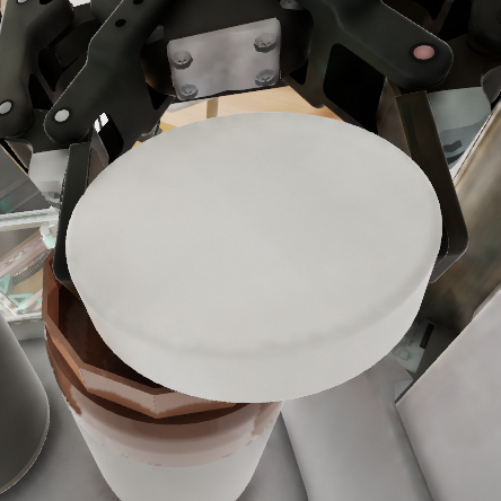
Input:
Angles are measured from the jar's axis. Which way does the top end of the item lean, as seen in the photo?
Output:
Left
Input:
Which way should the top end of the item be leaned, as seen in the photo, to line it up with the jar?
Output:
Right
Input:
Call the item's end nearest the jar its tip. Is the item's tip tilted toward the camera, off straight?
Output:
Yes.
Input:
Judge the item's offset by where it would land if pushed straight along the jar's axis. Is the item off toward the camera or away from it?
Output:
toward
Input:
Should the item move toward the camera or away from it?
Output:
away
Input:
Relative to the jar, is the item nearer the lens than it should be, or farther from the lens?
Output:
Nearer
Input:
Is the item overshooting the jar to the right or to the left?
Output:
right
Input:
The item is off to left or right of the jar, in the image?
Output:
Right
